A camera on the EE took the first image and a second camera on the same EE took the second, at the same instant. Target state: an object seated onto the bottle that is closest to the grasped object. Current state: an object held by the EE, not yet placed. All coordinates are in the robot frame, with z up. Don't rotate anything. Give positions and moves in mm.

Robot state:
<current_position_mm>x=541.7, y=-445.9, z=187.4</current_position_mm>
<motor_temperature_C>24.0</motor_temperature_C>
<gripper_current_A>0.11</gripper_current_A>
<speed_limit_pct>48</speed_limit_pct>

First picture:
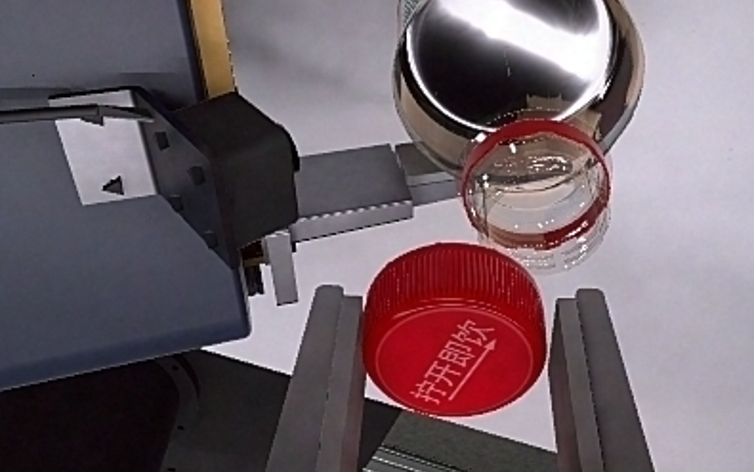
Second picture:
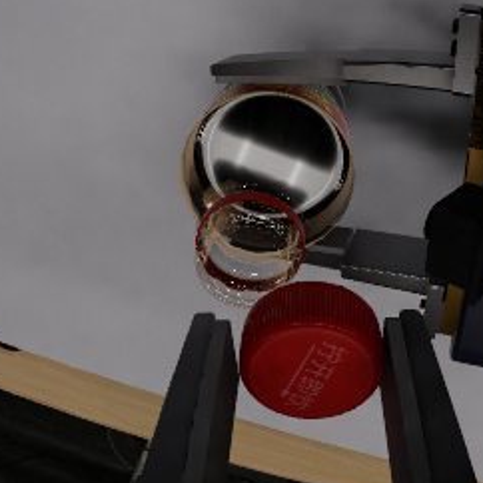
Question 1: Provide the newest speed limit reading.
48%

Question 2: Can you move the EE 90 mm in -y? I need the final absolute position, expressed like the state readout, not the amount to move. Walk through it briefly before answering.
Now at x=541.7, y=-445.9, z=187.4
Move by x=0.0, y=-90.0, z=0.0
x: 541.7 + 0.0 = 541.7
y: -445.9 - 90.0 = -535.9
z: 187.4 + 0.0 = 187.4
Answer: x=541.7, y=-535.9, z=187.4
